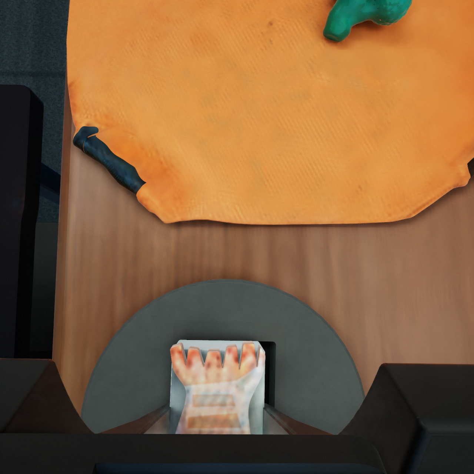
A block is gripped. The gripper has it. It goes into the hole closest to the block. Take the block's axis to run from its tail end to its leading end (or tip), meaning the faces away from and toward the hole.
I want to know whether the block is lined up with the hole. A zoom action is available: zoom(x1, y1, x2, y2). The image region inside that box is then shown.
zoom(90, 194, 370, 474)
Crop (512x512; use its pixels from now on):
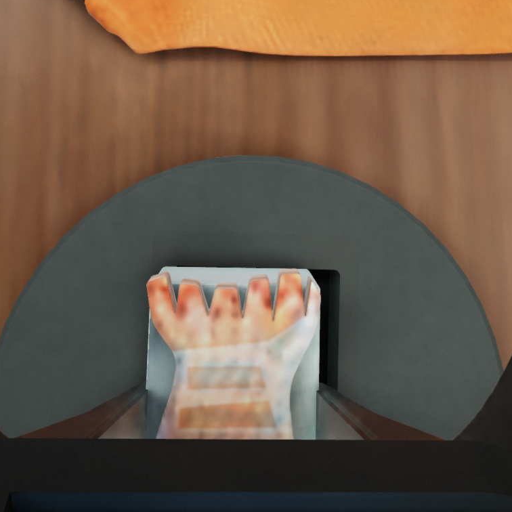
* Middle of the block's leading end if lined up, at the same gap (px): (250, 423)

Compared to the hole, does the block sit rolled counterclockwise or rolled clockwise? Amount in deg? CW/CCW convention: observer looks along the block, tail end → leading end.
Counterclockwise, 1°
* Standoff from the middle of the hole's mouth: 1 mm
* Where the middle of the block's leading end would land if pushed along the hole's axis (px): (231, 408)
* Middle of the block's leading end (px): (231, 409)
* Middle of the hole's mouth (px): (250, 421)

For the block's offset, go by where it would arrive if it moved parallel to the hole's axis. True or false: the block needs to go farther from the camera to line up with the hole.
True

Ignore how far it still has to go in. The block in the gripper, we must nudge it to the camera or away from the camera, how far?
Away from the camera, 3 mm.
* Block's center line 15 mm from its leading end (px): (231, 436)
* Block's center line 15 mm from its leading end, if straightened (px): (231, 436)
